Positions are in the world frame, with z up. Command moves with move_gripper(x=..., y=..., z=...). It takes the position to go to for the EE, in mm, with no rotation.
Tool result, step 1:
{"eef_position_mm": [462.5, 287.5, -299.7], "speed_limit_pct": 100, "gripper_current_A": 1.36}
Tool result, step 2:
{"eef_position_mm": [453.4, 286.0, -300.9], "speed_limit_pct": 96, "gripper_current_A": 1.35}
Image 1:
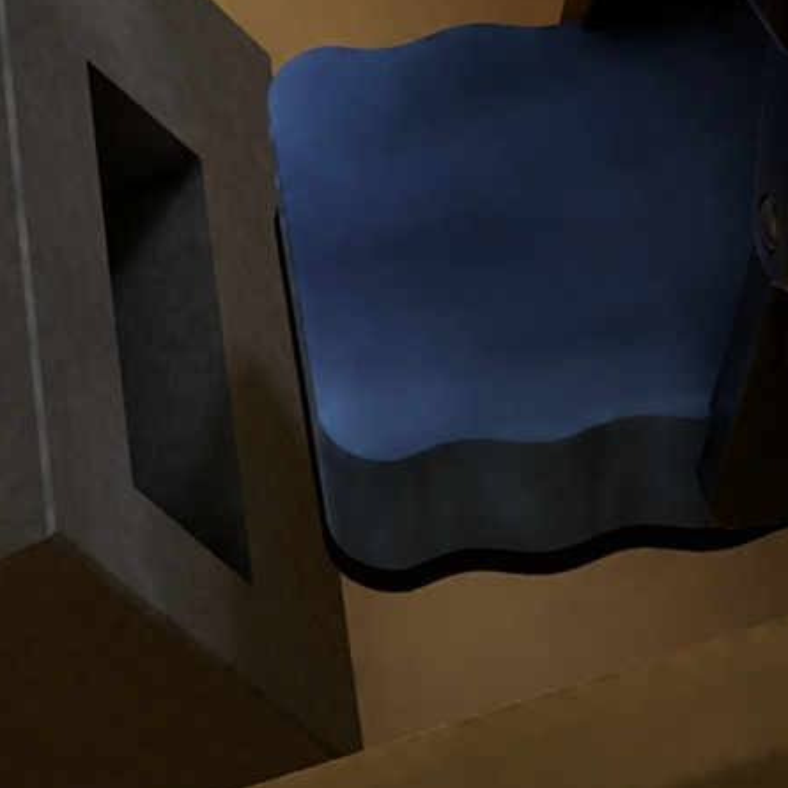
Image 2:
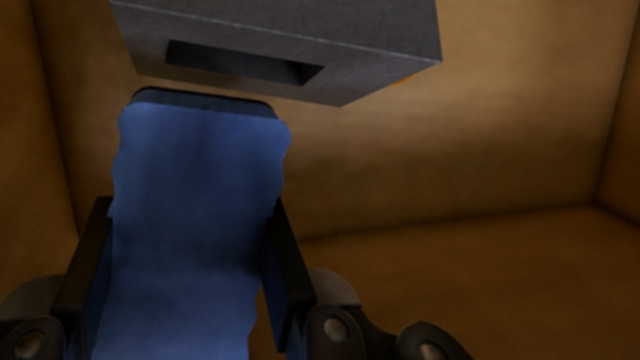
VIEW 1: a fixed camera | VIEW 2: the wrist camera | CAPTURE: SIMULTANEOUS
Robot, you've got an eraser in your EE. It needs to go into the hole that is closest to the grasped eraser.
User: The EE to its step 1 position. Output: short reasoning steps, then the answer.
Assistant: Now at [453.4, 286.0, -300.9]
Move by [9.1, 1.5, 1.2]
x: 453.4 + 9.1 = 462.5
y: 286.0 + 1.5 = 287.5
z: -300.9 + 1.2 = -299.7
Final answer: move_gripper(x=462.5, y=287.5, z=-299.7)

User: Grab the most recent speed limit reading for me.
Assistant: 96%

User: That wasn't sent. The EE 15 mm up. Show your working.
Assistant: Now at [453.4, 286.0, -300.9]
Move by [0.0, 0.0, 15.0]
x: 453.4 + 0.0 = 453.4
y: 286.0 + 0.0 = 286.0
z: -300.9 + 15.0 = -285.9
Final answer: move_gripper(x=453.4, y=286.0, z=-285.9)
